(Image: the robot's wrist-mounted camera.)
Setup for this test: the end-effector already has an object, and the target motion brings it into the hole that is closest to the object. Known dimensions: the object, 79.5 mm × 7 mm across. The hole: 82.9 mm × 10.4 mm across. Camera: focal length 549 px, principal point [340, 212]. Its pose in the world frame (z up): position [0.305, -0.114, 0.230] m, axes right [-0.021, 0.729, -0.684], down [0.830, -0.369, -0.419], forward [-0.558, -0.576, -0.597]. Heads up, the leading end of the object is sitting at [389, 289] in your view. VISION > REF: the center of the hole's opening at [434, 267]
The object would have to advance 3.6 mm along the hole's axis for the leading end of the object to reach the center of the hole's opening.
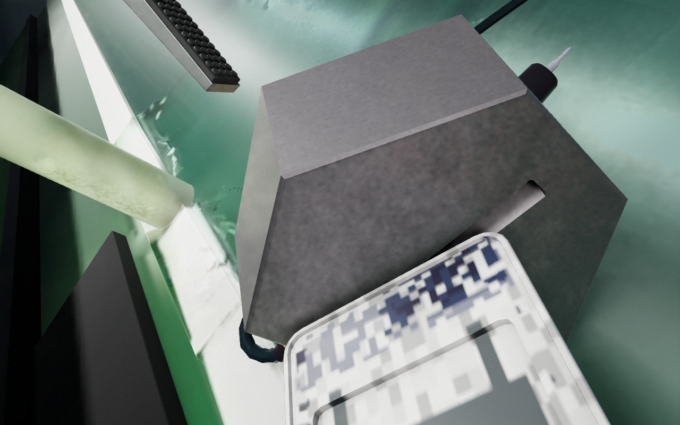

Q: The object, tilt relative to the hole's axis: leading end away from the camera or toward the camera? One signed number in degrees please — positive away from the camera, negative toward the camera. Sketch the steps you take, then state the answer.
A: If it were straight, the object would be seen about 54° from end-on
It's seen about 46° from end-on
Its rear end leans 54 - 46 = 8° toward the camera, so its leading end points away from the camera
Answer: 8
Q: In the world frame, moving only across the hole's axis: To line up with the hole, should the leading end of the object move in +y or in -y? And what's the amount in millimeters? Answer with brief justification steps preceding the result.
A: Move right ≈ 16.2 mm, along [-0.29, 0.86, -0.43]
Move away from the camera ≈ 2.8 mm, along [0.14, -0.41, -0.90]
y: 16.2 × 0.86 + 2.8 × -0.41 = 12.8 mm
Answer: +y, 12.8 mm
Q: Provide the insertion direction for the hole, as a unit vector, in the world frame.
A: [-0.95, -0.32, 0.00]
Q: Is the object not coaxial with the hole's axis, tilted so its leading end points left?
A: no
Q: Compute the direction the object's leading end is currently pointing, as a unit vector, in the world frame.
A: [-0.93, -0.32, -0.16]
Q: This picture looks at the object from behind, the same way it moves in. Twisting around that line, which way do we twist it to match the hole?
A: Counterclockwise.
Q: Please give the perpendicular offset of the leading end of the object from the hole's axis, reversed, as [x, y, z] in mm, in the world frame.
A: [-4.2, 12.7, -9.5]
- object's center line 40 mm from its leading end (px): [416, 397]
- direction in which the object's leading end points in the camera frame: [-0.11, -0.59, 0.80]
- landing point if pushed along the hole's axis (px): [386, 280]
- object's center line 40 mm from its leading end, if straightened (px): [430, 404]
